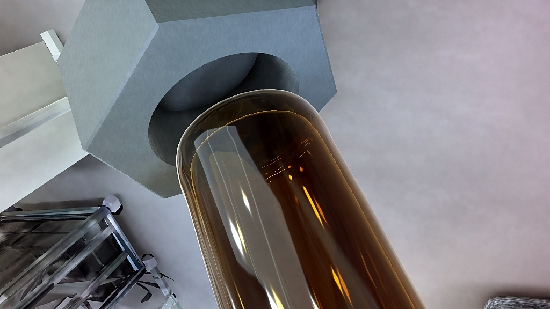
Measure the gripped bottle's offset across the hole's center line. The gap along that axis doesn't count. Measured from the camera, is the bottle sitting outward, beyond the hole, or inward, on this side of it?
Outward
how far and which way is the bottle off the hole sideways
2.3 mm right
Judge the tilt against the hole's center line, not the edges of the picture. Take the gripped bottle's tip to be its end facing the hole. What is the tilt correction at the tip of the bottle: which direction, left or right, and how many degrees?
Left, 6°
